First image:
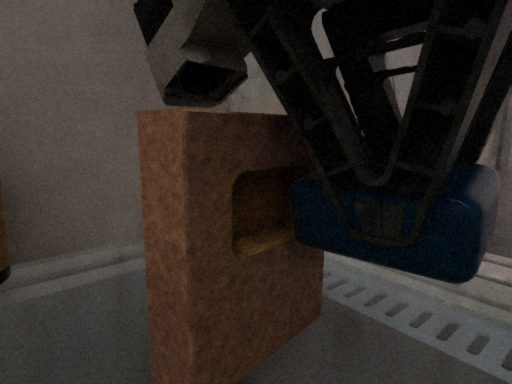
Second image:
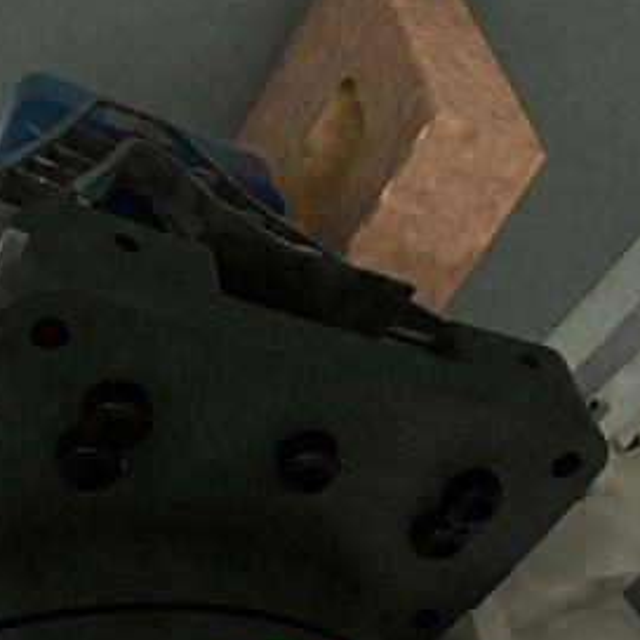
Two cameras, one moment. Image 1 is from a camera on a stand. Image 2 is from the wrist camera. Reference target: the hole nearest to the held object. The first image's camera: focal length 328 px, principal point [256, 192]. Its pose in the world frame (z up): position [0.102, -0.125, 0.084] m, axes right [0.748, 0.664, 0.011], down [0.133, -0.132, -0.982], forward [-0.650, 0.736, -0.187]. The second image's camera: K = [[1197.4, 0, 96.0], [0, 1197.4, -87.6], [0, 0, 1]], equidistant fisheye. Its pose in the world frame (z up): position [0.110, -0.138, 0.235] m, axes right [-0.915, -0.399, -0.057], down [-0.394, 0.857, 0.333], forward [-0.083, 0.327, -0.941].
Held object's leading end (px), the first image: [315, 197]
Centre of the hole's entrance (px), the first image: [276, 207]
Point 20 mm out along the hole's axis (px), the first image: [334, 219]
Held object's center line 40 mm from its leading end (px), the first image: [445, 215]
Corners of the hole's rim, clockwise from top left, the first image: [231, 173], [312, 162], [309, 231], [231, 263]
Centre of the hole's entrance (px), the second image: [304, 190]
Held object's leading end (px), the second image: [243, 264]
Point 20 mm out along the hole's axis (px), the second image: [200, 149]
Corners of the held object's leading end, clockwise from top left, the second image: [275, 165], [295, 210], [209, 366], [197, 312]
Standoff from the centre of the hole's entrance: 2.7 mm
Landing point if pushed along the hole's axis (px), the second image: [257, 269]
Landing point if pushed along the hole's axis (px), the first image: [308, 196]
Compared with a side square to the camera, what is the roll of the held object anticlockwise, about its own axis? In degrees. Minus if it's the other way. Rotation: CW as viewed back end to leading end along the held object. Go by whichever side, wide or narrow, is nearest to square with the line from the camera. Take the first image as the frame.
+22
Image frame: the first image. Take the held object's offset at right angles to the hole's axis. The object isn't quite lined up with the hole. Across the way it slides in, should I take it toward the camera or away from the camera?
toward
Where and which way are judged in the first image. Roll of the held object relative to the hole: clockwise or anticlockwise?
Anticlockwise
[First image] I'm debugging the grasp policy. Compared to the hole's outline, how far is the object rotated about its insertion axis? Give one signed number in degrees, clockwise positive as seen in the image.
-9°
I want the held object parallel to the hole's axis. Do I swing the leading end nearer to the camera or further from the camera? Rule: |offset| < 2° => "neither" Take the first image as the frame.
neither
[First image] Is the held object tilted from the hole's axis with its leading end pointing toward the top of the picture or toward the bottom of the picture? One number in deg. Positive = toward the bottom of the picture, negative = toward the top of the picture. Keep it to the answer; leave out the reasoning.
+1
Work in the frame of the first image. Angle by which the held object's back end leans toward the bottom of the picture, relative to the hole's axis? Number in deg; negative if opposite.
-1
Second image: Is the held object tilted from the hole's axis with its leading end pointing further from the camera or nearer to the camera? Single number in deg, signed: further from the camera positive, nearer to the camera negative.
+1
